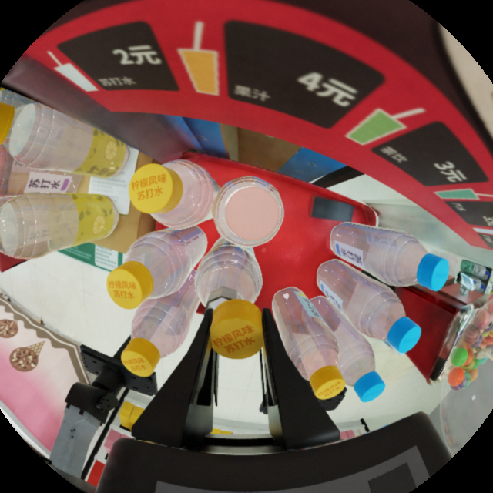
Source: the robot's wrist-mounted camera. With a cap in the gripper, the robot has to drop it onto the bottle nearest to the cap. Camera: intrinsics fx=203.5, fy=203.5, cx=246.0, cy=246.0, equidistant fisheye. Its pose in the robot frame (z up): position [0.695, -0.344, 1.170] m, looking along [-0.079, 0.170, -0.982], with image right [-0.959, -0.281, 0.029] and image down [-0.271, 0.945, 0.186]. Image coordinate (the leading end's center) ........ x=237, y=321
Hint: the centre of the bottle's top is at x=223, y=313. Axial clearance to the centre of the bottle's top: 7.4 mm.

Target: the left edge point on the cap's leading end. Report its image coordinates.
x=211, y=318
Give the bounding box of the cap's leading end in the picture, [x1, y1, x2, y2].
[211, 298, 263, 340]
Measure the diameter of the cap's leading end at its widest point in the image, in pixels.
52
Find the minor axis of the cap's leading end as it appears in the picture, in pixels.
42
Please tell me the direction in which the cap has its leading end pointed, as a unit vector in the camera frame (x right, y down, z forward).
[-0.01, -0.23, 0.97]
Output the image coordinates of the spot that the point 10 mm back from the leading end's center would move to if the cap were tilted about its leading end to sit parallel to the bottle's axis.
x=237, y=330
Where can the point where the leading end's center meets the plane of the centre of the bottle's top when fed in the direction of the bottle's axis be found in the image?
x=237, y=315
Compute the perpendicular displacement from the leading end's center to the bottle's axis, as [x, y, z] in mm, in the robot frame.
[9.0, 1.5, 0.0]
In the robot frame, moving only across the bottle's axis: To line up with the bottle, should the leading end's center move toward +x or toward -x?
+x
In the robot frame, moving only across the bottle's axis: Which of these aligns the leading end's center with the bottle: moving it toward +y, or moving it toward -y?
+y
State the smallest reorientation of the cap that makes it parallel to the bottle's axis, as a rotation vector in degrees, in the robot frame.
[3, 0, 0]
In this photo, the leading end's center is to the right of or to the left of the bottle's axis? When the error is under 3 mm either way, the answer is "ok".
Right
